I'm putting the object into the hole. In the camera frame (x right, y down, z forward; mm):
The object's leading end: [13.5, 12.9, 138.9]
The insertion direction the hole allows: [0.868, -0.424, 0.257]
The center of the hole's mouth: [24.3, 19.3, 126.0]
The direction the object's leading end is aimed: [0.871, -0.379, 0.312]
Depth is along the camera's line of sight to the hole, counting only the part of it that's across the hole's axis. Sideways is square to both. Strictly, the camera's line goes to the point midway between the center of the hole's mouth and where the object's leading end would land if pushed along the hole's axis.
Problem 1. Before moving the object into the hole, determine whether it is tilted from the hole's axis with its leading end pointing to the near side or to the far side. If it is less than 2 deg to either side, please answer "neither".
far side
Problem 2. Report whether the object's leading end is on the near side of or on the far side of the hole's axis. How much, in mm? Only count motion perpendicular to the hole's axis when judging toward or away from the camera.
far side, 12 mm
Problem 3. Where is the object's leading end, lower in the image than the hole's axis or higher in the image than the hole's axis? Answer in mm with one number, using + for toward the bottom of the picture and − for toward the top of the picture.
-13
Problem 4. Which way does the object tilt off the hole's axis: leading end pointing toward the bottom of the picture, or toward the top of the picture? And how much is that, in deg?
down, 2 deg
